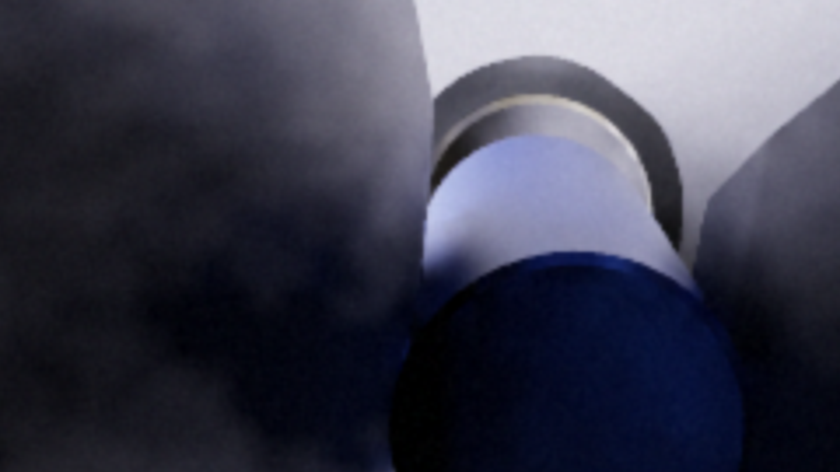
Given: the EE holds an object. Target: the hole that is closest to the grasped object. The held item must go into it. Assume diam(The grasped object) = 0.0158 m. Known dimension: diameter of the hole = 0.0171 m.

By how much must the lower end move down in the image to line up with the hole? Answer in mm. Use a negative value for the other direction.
-2.8
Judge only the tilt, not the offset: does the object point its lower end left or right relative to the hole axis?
left
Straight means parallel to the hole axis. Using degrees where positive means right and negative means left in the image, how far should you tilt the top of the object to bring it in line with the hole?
-3°
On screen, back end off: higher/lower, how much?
Lower, 10°
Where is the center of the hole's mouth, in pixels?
[534, 210]
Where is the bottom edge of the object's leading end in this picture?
[536, 360]
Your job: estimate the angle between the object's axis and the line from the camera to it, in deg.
10°
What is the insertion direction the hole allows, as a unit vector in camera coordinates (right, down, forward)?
[-0.06, 0.02, 1.00]
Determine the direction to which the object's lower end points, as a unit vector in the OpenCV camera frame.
[-0.12, -0.15, 0.98]
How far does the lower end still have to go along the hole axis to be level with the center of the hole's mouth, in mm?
Unclear from nearly end-on: about 0 to 12 mm. A side view would help.
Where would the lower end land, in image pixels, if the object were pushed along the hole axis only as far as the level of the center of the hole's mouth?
[539, 249]
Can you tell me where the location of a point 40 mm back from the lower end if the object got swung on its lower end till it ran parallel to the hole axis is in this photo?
[518, 236]
